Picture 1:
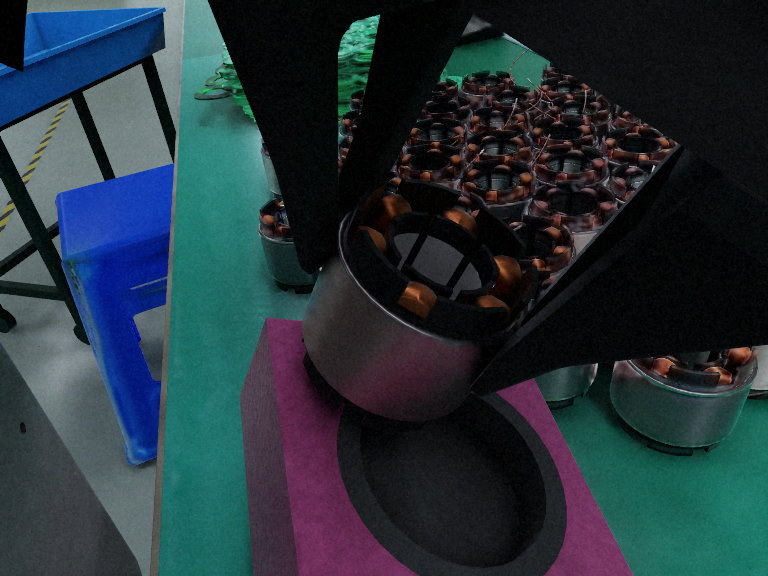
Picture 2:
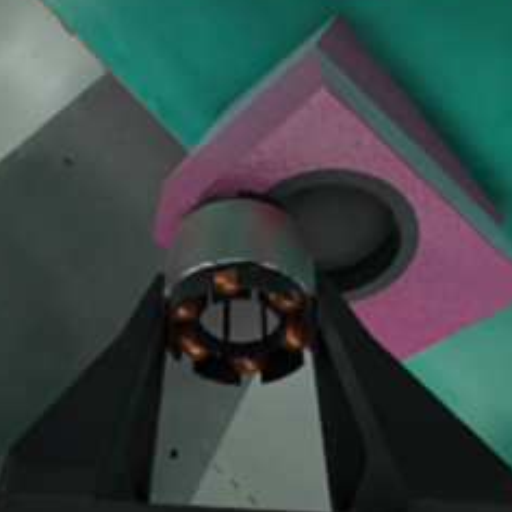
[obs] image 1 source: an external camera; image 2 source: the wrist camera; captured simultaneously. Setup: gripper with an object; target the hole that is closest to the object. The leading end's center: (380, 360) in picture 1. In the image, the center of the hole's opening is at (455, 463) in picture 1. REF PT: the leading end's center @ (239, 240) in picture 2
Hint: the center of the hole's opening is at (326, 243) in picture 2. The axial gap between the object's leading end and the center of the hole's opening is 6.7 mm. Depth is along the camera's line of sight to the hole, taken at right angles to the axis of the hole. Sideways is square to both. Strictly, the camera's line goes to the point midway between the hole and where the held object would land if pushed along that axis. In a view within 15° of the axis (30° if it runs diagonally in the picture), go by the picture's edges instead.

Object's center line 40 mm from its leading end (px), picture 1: (448, 242)
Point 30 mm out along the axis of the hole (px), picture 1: (518, 387)
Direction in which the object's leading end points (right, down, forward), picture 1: [-0.36, 0.69, 0.63]
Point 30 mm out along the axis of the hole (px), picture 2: (338, 308)
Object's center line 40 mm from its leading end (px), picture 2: (238, 336)
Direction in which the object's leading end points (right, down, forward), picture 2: [0.09, -0.56, 0.83]
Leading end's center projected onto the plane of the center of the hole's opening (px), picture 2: (239, 227)
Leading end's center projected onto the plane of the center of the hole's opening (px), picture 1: (371, 377)
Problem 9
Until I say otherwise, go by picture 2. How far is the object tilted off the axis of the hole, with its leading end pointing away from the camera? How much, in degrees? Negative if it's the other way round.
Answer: -1
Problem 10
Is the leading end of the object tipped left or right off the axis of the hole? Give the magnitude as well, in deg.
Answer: Left, 1°
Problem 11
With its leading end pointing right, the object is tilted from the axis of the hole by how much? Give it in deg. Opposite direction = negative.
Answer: -1
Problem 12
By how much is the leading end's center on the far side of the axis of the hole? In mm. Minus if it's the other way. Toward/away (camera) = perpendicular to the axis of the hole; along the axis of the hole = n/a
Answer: -8.7
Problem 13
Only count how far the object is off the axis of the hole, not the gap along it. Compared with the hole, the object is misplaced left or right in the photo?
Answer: Left
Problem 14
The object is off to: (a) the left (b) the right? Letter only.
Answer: a
